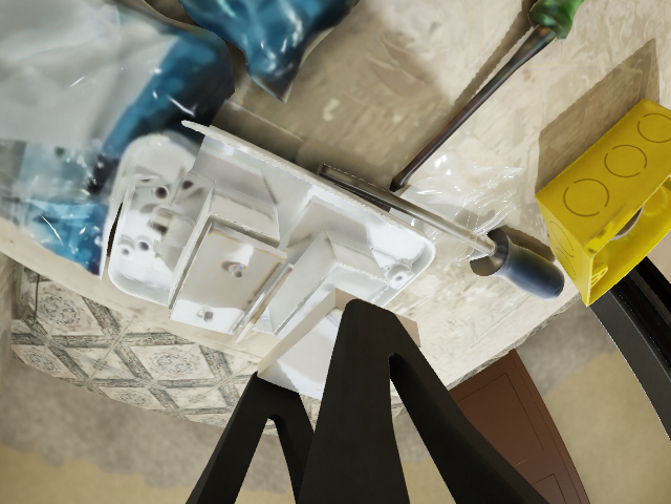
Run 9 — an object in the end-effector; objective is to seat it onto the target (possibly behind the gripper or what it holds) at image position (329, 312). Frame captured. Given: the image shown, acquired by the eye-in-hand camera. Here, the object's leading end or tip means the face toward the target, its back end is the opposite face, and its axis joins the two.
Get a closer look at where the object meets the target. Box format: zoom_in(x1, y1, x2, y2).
zoom_in(130, 150, 460, 480)
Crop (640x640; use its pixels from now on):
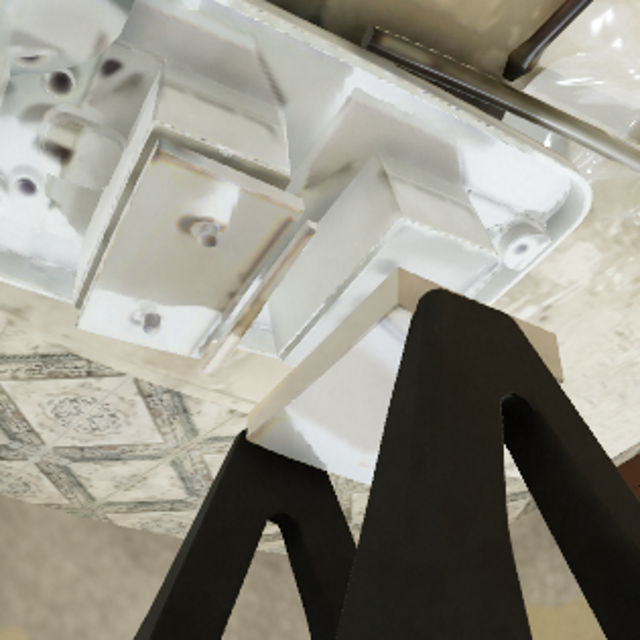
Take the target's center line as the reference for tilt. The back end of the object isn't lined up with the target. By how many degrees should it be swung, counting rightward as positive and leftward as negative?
+12°
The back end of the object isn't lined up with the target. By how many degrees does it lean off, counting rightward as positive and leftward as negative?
-12°
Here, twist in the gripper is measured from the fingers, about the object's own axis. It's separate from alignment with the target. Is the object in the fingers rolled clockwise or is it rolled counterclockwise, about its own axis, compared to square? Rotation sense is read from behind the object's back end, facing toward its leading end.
counterclockwise
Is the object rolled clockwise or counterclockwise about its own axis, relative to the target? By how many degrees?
3° counterclockwise
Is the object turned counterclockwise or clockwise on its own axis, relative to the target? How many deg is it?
3° counterclockwise
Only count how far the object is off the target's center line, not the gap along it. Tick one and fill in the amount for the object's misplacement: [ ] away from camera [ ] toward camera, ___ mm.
Toward camera, 16.0 mm
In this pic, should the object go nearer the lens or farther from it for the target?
Farther
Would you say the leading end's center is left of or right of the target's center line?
left
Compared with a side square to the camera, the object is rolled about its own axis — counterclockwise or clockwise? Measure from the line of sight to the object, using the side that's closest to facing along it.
clockwise
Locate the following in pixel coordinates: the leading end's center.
(388, 381)
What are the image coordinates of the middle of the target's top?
(386, 314)
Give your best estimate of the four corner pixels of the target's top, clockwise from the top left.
(407, 217), (504, 254), (371, 384), (279, 365)
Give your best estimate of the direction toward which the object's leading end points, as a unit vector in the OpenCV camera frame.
[0.00, -0.67, 0.74]
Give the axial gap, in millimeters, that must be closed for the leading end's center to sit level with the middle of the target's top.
24.2 mm
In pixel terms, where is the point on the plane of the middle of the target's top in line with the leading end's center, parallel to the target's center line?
(361, 264)
